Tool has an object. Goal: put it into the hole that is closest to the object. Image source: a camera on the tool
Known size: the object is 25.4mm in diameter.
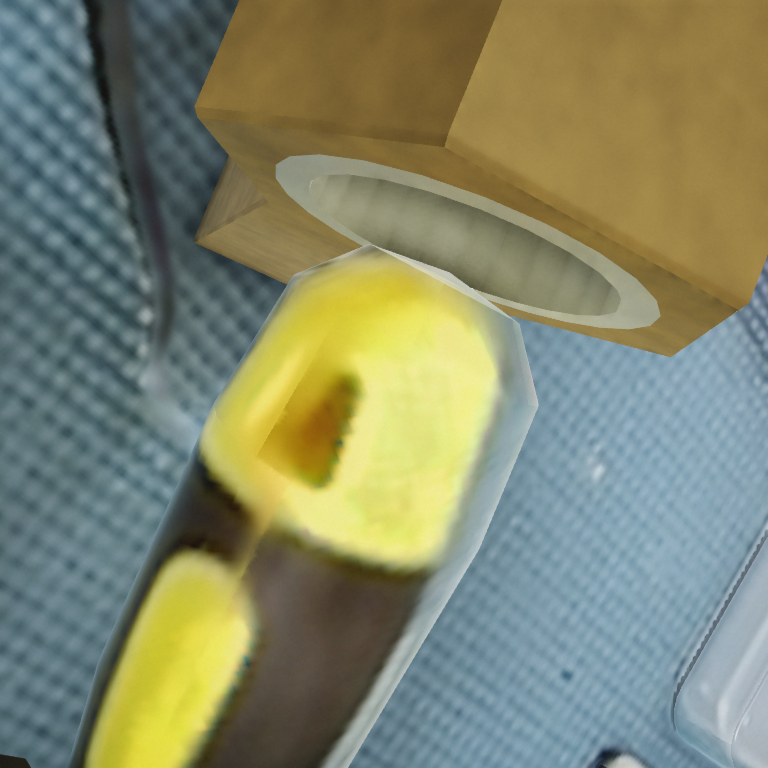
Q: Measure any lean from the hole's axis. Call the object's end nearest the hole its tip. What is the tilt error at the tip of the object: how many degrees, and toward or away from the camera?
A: 11.2° toward the camera

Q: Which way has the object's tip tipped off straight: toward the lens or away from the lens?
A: Toward the lens, by 11.2°.

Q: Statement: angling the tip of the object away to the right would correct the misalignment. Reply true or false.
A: false

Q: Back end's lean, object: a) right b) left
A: b

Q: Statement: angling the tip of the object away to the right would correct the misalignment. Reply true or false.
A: false
